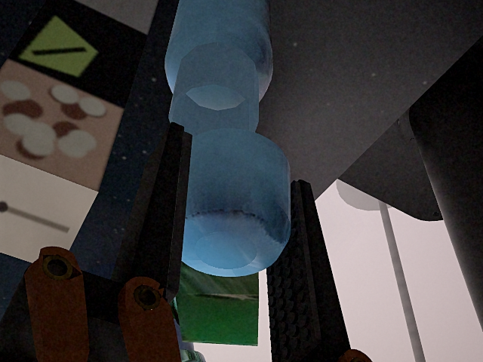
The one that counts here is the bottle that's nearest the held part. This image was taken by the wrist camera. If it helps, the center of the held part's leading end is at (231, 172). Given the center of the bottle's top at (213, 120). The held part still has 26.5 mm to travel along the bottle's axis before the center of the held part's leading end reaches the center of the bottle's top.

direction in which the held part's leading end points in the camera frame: [0.04, -0.72, 0.69]
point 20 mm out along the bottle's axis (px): (210, 154)
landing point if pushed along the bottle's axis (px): (234, 126)
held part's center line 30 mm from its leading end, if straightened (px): (228, 238)
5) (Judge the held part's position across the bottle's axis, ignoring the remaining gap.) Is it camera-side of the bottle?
No.
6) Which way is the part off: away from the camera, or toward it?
away
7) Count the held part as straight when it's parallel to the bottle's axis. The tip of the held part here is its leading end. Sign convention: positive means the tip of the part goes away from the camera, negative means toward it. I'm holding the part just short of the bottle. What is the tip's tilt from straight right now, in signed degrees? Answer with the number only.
-5
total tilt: 5°
